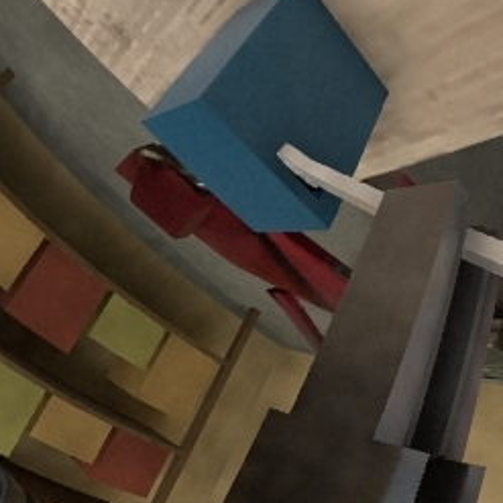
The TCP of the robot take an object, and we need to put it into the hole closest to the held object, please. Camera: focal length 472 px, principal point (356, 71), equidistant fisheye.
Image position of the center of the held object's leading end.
(289, 160)
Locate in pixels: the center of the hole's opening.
(306, 180)
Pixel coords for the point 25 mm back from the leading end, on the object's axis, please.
(333, 181)
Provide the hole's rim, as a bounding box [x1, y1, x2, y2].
[288, 158, 323, 200]
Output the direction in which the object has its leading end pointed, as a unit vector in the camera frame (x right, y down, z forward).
[-0.55, -0.05, 0.84]
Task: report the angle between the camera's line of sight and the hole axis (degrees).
44.8
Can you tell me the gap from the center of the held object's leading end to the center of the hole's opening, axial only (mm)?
3.8
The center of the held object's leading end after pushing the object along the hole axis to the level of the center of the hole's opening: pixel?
(281, 161)
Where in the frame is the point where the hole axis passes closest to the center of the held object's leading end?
(315, 178)
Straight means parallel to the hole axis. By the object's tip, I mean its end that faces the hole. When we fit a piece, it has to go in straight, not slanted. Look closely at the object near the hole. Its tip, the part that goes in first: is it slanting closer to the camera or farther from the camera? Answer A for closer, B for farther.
B
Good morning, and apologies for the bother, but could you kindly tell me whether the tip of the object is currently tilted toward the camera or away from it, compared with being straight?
Away
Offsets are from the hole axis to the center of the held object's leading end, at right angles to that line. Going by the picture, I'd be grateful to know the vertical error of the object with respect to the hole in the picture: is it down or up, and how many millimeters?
Up, 6.7 mm
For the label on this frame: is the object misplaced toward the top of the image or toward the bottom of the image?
Top
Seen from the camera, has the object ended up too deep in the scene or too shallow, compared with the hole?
Too shallow
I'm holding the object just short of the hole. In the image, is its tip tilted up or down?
Up
